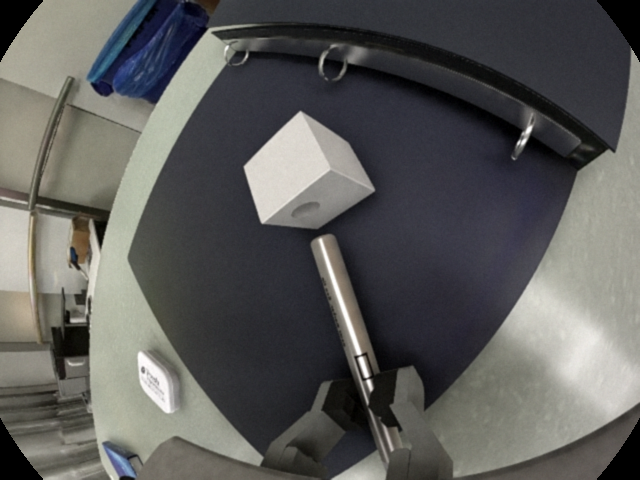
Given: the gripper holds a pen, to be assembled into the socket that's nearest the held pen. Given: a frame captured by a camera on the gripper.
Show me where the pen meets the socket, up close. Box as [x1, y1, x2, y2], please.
[210, 150, 380, 320]
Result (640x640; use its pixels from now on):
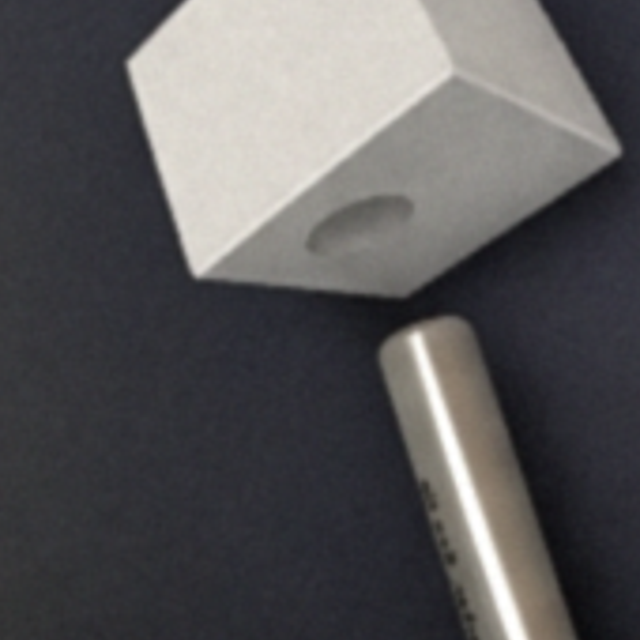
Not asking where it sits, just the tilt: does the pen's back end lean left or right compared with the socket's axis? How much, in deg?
Left, 5°
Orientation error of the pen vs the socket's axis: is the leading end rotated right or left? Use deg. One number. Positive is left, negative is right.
-5
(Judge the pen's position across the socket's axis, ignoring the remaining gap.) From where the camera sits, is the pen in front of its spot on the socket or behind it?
behind
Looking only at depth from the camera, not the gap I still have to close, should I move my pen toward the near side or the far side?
Toward the near side.
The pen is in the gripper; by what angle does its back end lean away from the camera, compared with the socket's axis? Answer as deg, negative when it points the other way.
0
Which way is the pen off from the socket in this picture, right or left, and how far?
Right, 1.8 mm
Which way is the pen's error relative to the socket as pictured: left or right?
Right
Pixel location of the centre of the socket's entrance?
(360, 226)
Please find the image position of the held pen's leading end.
(422, 334)
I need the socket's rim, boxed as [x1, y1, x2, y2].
[306, 194, 413, 256]
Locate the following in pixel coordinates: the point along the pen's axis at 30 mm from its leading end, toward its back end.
(508, 595)
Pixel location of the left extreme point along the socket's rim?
(307, 248)
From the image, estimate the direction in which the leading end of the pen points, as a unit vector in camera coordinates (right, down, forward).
[-0.30, -0.91, 0.28]
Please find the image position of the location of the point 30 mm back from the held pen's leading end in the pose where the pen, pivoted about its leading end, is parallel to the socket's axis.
(529, 587)
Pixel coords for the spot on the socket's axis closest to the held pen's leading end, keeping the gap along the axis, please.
(403, 329)
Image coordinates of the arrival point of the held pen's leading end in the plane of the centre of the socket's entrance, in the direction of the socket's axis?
(380, 234)
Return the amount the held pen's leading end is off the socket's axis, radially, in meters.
0.0047 m
